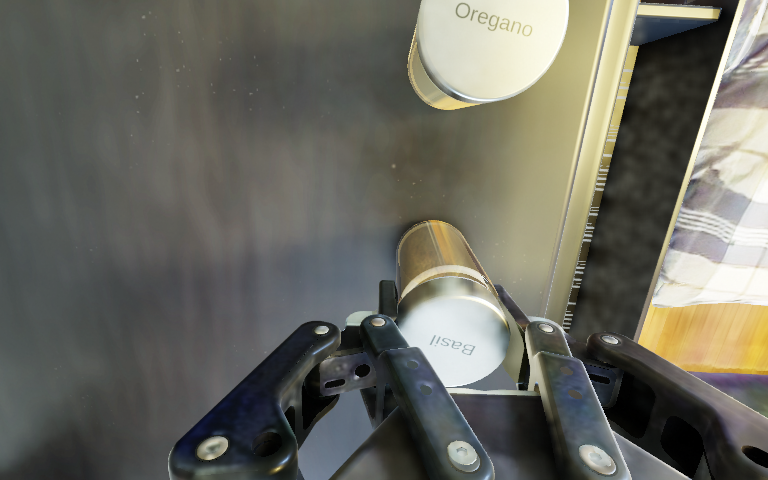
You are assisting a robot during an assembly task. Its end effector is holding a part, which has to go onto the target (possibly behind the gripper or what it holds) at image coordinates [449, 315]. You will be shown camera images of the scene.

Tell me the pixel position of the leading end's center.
(446,322)
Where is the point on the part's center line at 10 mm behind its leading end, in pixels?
(450,338)
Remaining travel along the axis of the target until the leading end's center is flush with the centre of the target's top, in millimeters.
4.3 mm
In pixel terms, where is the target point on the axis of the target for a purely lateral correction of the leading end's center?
(450,320)
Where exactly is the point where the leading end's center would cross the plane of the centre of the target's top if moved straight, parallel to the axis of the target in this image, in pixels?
(445,316)
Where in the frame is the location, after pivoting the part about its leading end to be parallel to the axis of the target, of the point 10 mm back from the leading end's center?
(450,335)
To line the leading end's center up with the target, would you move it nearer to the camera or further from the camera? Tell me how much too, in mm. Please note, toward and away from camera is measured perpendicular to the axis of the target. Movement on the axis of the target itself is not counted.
Nearer, 0.3 mm
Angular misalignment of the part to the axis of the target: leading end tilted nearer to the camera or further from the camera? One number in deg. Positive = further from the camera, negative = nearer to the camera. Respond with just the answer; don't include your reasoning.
-7
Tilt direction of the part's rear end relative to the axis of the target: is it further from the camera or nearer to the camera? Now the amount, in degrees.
Further, 7 degrees
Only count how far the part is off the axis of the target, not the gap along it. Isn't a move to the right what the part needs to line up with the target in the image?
Yes
